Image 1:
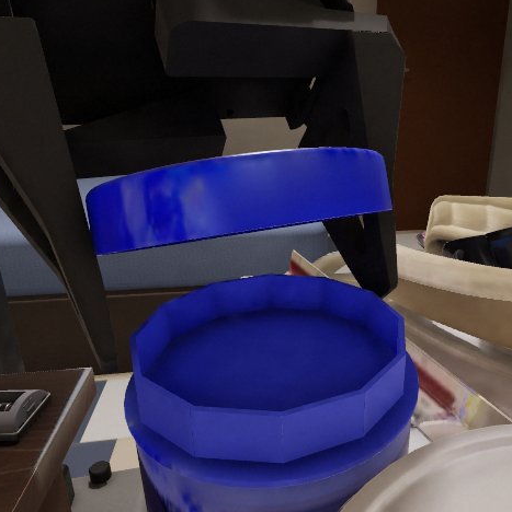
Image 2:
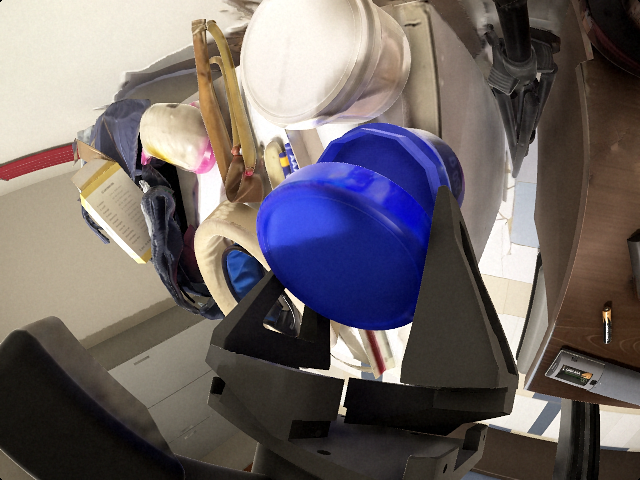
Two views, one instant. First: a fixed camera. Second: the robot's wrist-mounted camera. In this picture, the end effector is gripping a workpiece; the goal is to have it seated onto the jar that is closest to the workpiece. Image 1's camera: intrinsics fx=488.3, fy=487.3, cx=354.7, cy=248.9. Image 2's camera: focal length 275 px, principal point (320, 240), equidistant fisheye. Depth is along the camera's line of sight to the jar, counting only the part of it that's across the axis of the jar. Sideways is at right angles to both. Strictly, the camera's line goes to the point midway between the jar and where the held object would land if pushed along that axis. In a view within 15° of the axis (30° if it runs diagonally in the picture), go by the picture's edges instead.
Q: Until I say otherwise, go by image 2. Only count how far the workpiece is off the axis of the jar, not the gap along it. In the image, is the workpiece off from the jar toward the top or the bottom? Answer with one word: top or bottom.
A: bottom

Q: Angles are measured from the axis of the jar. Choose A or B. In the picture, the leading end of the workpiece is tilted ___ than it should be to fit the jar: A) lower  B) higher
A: B

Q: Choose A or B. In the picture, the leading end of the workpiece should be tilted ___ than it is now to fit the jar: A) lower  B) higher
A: A
